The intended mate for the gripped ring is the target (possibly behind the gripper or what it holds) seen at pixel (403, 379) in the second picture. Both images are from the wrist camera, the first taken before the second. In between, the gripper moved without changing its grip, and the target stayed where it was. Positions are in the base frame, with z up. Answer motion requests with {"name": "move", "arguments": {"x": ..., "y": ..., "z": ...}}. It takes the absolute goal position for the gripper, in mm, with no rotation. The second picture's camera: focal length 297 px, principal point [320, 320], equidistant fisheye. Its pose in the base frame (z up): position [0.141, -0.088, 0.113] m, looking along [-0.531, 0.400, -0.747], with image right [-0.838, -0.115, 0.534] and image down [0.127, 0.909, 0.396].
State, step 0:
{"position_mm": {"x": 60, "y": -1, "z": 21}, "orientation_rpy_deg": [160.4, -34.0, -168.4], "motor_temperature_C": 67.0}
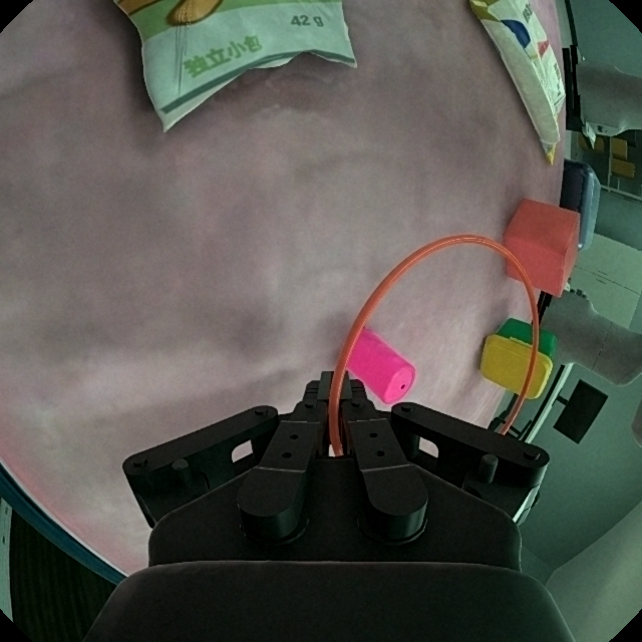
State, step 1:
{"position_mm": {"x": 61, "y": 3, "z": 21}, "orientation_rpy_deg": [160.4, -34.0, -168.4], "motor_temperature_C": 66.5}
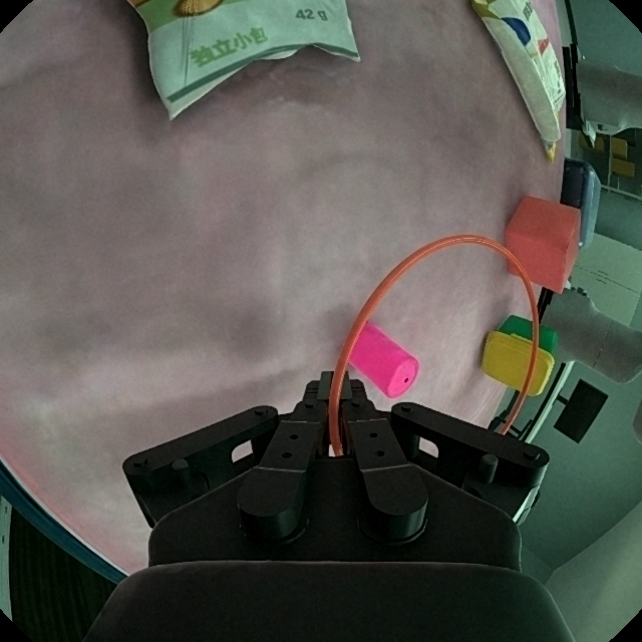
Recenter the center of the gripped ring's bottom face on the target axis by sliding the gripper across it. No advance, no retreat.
{"name": "move", "arguments": {"x": 65, "y": 20, "z": 21}}
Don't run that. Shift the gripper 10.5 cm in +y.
{"name": "move", "arguments": {"x": 61, "y": 108, "z": 21}}
